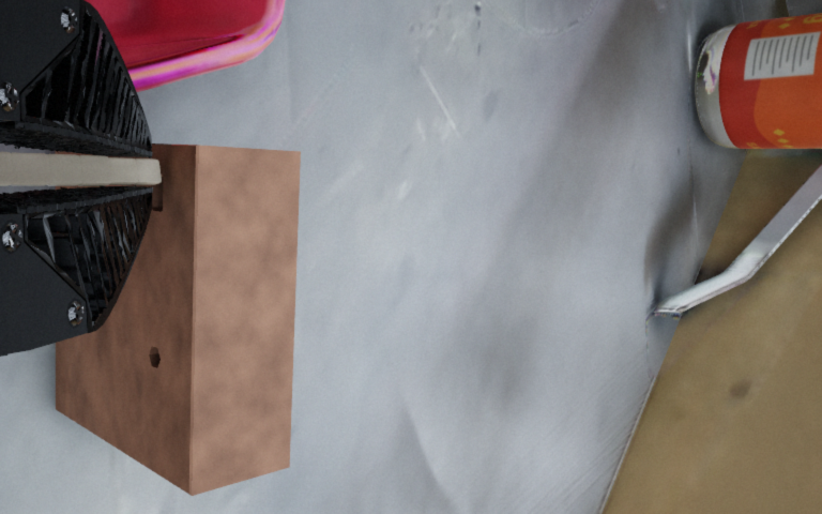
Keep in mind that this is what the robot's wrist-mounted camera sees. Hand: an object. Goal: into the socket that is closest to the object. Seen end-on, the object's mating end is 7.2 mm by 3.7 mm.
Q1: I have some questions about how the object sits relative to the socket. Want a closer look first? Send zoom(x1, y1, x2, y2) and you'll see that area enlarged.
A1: zoom(60, 100, 260, 300)
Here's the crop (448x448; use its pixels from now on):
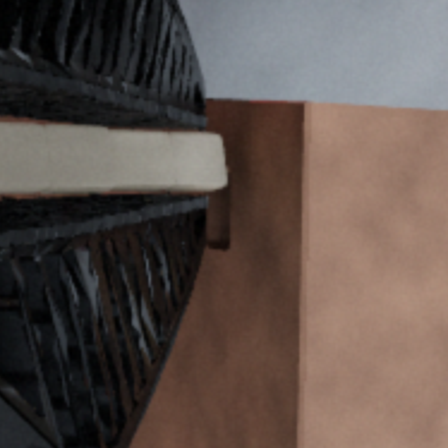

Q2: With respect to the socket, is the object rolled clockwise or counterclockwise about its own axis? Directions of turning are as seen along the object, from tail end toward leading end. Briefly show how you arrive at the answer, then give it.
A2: Across its leading end, its midline runs from (215, 135) to (222, 190)
Matched to the socket, that would run from (218, 134) to (218, 190)
So it's rolled about 14° counterclockwise
Final answer: counterclockwise

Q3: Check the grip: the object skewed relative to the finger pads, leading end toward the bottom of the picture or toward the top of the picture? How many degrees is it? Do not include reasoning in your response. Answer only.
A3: 0°

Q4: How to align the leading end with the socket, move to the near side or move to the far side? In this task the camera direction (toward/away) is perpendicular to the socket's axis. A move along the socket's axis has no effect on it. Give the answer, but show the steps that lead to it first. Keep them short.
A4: Leading end at (218, 162), socket at (217, 207)
Gap along the axis ≈ 1.3 mm
Pushed straight in, it lands at (228, 163)
Its miss has a component of 11.4 px to the near side
Scale that way ≈ 4.12 px/mm
Offset = 11.4 / 4.12 = 2.8 mm
Final answer: far side

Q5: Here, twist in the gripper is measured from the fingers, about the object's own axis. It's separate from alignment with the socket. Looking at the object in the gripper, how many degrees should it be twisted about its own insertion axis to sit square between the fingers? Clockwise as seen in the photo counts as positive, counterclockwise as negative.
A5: 12°

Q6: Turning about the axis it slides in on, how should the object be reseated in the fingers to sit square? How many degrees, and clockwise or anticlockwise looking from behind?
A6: 12 degrees clockwise

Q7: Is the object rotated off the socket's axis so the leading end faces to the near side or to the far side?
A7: far side

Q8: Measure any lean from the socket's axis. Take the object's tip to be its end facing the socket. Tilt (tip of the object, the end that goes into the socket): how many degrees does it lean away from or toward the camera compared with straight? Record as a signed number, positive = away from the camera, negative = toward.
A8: 4°

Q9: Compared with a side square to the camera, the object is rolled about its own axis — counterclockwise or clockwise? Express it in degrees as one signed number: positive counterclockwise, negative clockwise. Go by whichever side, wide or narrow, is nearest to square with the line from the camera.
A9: +12

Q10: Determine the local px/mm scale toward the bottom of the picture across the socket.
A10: 8.4

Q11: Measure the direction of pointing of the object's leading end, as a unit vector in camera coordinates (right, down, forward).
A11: [0.65, -0.06, 0.76]

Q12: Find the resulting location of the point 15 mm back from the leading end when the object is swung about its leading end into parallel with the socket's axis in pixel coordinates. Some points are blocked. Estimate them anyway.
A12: (93, 158)

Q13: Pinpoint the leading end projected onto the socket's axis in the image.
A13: (207, 207)

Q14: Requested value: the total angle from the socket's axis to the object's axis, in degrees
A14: 4
